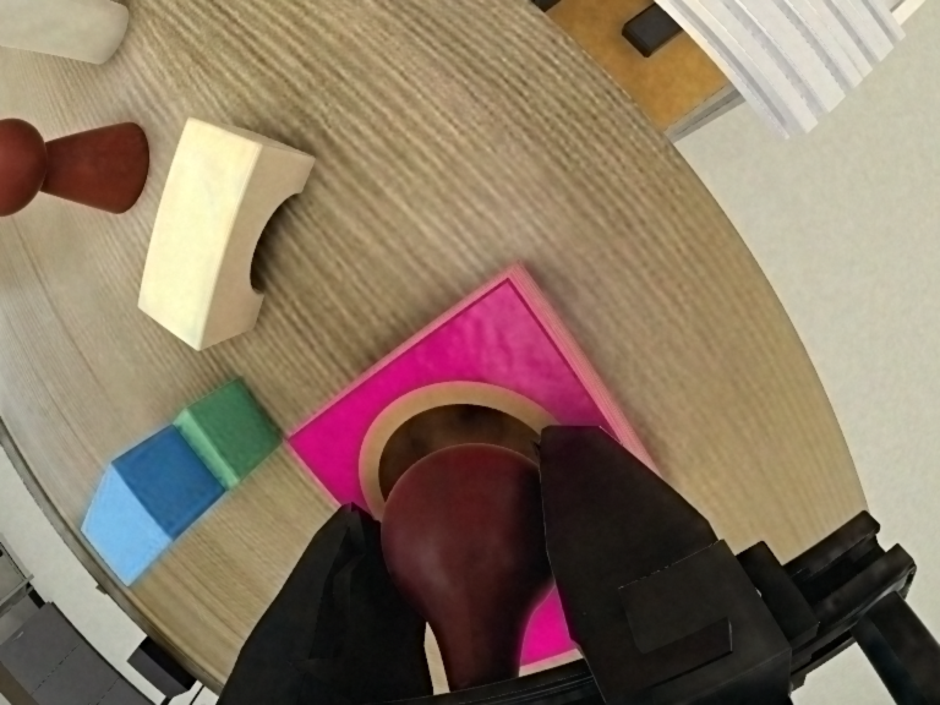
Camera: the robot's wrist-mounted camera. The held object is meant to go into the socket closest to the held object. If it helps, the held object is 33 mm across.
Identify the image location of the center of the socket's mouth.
(468, 490)
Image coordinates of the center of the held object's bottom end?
(473, 500)
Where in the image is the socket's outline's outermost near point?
(489, 407)
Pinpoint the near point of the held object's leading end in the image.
(491, 439)
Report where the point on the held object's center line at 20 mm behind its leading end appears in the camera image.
(477, 584)
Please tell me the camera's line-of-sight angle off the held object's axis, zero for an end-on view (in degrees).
43
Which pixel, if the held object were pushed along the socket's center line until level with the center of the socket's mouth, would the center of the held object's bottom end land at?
(476, 488)
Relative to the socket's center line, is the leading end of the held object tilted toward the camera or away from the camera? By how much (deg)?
6 degrees toward
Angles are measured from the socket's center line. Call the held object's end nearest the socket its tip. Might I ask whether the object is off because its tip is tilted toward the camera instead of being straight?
Yes
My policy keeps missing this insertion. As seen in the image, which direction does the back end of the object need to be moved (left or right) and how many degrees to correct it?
Left, 12 degrees
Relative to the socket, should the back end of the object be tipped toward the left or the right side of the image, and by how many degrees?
Toward the left side, 12 degrees
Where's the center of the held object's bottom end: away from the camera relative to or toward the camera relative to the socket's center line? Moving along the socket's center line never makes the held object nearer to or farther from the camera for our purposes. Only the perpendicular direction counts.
Toward
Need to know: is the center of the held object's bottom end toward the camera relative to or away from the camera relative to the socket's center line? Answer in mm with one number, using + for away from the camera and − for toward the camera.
-1
